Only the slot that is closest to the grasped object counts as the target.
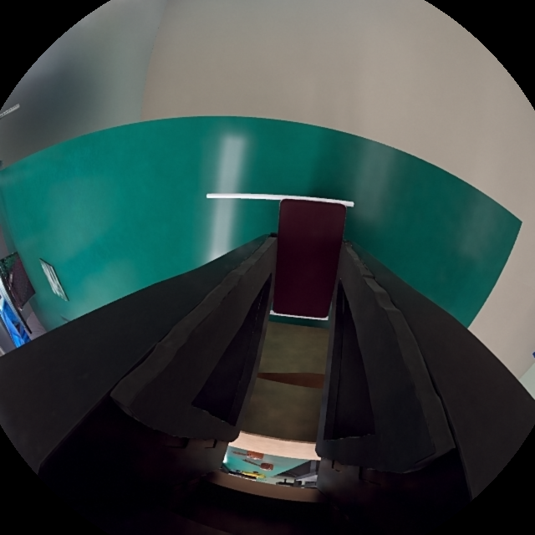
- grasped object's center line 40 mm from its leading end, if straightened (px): (273,209)
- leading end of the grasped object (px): (269,314)
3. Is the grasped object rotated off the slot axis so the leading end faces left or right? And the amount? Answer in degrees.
0 degrees
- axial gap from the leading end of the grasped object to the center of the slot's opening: 33 mm
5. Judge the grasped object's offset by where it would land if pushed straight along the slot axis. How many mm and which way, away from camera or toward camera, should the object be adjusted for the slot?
7 mm toward the camera.
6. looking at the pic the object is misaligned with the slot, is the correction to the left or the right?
to the right
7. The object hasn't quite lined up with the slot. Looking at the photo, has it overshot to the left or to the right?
It has overshot to the left.
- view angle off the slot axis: 32 degrees
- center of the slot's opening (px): (303,379)
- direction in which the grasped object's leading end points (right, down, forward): [-0.06, 0.96, 0.29]
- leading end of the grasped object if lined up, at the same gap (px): (316,331)
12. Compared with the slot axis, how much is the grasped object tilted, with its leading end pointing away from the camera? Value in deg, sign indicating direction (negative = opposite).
-12
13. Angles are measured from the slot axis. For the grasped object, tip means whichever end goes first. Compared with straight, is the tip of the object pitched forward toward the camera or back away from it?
The tip is pitched forward toward the camera.
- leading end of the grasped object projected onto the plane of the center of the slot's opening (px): (267,363)
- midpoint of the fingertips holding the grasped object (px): (308,252)
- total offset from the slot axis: 19 mm
